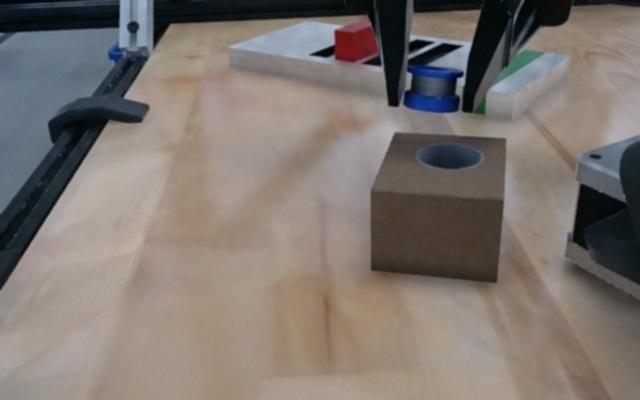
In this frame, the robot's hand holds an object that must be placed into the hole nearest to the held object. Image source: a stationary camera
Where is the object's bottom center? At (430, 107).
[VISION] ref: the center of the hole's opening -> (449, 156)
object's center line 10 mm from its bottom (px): (434, 79)
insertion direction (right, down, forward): [0.03, 0.89, 0.45]

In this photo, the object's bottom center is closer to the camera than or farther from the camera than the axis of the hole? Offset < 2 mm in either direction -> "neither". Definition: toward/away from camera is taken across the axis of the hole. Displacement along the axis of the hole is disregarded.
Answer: farther

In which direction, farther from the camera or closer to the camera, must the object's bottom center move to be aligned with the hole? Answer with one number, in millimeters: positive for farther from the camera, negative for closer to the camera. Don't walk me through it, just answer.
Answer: -6

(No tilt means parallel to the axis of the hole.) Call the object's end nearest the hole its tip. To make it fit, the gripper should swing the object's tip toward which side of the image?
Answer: Right

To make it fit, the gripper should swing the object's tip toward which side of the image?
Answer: Right

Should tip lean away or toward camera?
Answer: away

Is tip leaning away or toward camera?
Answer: toward
